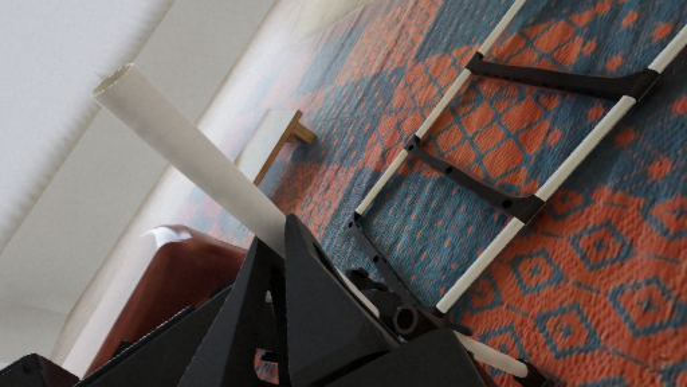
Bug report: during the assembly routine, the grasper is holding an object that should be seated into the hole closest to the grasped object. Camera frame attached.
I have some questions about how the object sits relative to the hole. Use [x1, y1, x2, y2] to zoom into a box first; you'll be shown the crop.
[320, 247, 460, 387]
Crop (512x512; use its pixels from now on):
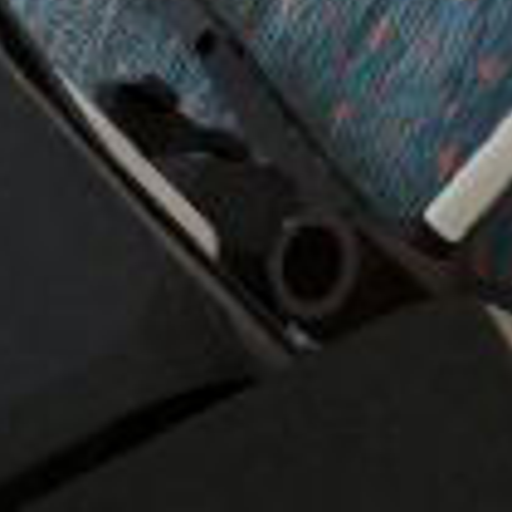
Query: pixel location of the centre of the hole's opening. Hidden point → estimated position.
(312, 262)
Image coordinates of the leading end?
(180, 251)
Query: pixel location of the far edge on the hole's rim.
(284, 251)
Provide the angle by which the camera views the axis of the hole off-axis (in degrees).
39
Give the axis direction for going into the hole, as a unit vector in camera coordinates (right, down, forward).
[0.70, 0.47, 0.53]
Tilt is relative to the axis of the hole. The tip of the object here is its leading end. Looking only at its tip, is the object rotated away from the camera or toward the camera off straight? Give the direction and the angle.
Away from the camera, 17°
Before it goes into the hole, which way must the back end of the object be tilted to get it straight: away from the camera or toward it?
The back end must be tilted 17° away from the camera.
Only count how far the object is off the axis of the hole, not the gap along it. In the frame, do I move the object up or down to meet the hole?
up
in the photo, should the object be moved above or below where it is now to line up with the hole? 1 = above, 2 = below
1
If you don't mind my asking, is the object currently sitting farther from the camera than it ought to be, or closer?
farther
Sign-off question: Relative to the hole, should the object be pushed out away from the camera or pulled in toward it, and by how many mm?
In toward the camera, 6 mm
